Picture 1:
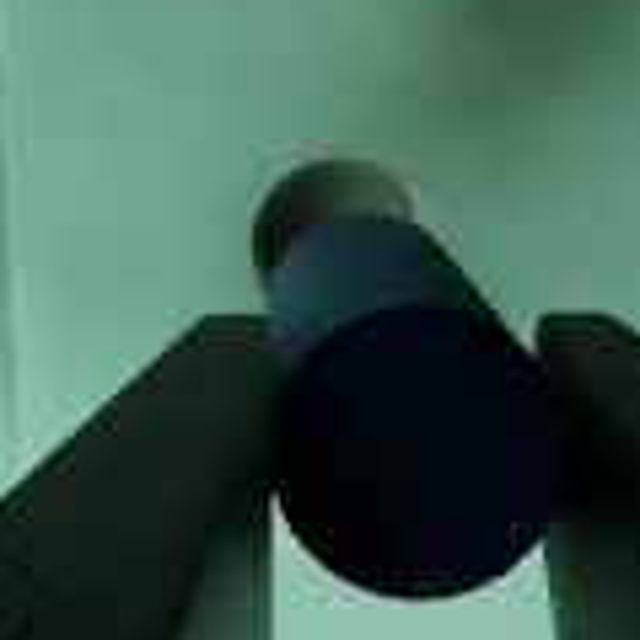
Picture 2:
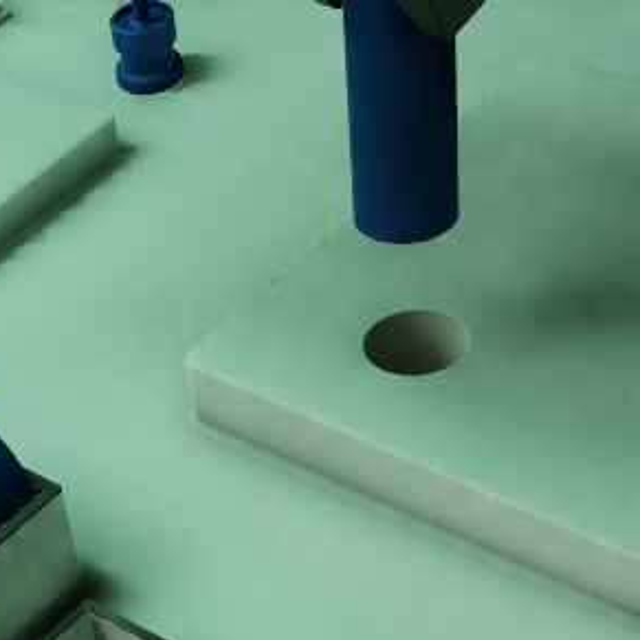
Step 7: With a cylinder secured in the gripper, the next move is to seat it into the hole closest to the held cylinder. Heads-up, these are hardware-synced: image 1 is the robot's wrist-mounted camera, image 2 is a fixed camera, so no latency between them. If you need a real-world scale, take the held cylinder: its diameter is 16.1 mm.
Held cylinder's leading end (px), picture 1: (366, 311)
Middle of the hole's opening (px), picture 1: (342, 245)
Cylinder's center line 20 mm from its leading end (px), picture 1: (382, 356)
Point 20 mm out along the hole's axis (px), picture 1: (362, 295)
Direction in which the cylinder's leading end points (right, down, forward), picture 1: [0.01, -0.02, 1.00]
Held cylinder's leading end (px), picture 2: (406, 218)
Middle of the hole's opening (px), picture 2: (415, 341)
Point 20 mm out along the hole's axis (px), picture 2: (409, 243)
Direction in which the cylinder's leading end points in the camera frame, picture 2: [0.16, 0.78, 0.61]
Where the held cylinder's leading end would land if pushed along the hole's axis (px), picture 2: (414, 341)
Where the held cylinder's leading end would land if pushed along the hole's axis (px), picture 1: (340, 246)
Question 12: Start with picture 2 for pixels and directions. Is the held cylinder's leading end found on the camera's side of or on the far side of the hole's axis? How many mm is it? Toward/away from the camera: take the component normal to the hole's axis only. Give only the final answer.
0.0 mm
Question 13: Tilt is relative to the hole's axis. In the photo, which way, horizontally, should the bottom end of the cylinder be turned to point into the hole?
Right
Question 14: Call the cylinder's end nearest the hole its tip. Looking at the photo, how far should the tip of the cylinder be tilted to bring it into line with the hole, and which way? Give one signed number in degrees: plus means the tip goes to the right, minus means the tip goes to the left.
2°
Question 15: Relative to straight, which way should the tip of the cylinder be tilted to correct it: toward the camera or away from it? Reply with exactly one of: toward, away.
away
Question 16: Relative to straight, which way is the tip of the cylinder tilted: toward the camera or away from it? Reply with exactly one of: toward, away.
toward
